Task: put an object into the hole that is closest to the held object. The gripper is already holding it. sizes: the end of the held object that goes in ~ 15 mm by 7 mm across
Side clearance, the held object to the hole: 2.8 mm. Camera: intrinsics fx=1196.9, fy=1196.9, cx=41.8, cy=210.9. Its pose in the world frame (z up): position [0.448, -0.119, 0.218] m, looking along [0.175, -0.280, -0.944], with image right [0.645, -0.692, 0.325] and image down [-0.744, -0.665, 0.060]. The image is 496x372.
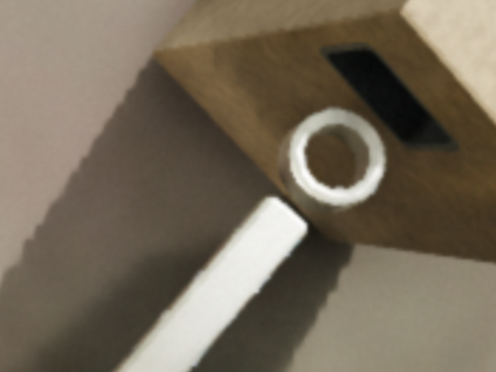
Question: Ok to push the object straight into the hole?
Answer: No. Twist the object 20° clockwise, as seen from its tail end. Then slide it straight in.

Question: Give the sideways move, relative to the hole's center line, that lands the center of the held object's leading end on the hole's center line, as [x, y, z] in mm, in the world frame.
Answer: [0.0, -0.4, 0.6]

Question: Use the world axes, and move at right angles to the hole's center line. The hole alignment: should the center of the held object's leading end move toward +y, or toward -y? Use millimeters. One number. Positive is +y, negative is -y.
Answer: -0.4

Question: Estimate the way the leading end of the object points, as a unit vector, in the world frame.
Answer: [1.00, -0.01, 0.02]

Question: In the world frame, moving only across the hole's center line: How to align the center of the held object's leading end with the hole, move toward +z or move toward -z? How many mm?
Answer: 0.6 mm +z

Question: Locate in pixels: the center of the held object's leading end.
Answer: (361, 125)

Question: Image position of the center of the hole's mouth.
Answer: (388, 98)

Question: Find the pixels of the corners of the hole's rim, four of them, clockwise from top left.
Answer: (323, 53), (370, 47), (455, 144), (404, 144)

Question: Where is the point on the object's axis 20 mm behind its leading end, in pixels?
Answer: (278, 222)

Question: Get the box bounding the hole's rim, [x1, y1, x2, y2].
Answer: [323, 47, 455, 144]

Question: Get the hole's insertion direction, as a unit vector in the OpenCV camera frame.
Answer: [0.64, -0.74, 0.17]

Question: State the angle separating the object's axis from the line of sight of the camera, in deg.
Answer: 68

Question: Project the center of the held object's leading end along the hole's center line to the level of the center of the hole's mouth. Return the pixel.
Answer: (384, 96)

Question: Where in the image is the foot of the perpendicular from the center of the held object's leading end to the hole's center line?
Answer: (365, 126)

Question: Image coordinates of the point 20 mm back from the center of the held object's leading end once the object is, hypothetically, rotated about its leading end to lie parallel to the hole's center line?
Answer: (280, 224)
